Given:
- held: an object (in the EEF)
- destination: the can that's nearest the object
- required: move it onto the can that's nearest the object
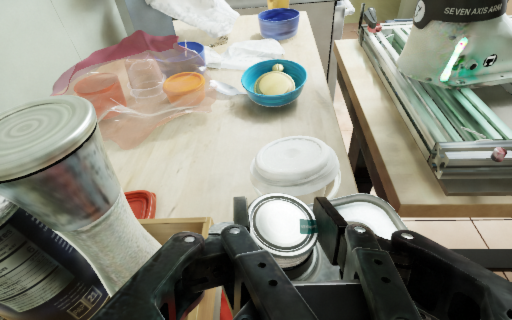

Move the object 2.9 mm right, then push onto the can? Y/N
No. Swing the object's top 12° left, pivoting on its lower end. Then make that move, and guide it straight on.
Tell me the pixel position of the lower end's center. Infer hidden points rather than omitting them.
[277, 233]
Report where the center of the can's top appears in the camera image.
[282, 241]
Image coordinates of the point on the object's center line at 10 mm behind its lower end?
[281, 224]
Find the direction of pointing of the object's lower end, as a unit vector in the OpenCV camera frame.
[-0.14, 0.71, 0.69]
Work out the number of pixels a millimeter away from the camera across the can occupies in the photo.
1.4
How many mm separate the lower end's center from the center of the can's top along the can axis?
9.5 mm
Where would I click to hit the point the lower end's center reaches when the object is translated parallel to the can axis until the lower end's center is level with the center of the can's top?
[278, 242]
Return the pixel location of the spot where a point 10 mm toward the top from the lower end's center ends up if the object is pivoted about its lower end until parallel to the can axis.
[277, 224]
